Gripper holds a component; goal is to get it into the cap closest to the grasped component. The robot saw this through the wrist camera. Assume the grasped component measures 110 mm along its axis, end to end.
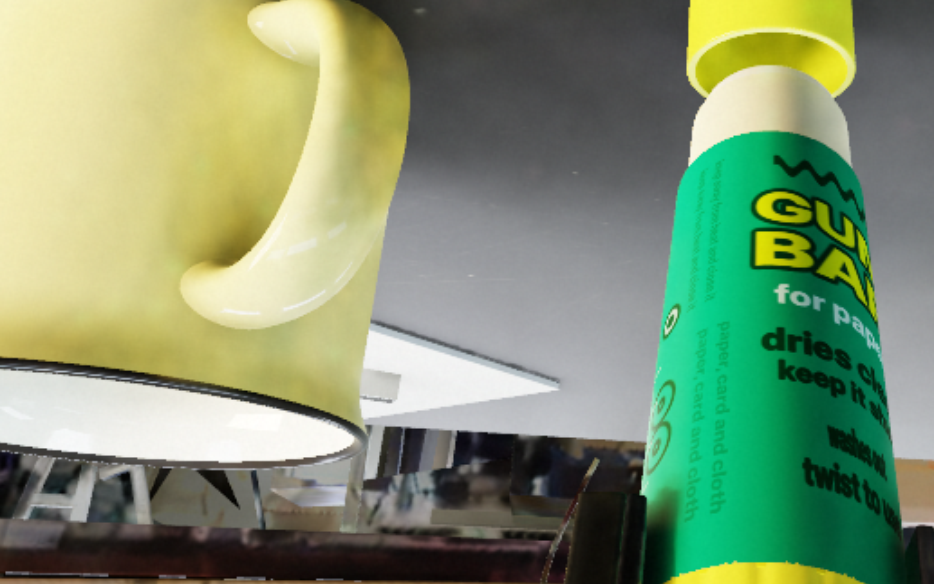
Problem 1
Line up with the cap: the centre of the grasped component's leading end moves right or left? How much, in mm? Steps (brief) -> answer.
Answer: Leading end at [769, 122], cap at [770, 73]
Gap along the axis ≈ 9.8 mm
Pushed straight in, it lands at [769, 74]
Its miss has a component of 1.1 px left
Scale that way ≈ 5.48 px/mm
Offset = 1.1 / 5.48 = 0.2 mm
So: right, 0.2 mm
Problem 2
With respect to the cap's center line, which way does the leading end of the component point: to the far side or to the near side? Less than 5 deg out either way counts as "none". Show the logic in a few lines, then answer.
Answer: If it were straight, the component would be seen about 62° from end-on
It's seen about 35° from end-on
Its rear end leans 62 - 35 = 27° to the near side, so its leading end points to the far side
So: far side
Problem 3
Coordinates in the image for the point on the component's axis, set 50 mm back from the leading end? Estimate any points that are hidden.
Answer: [769, 328]
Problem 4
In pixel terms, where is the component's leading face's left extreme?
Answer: [700, 122]
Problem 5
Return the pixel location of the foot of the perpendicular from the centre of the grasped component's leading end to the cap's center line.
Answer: [771, 121]
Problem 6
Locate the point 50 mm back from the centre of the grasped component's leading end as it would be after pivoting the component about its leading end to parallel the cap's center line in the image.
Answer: [772, 407]
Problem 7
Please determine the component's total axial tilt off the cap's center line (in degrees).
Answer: 27 deg
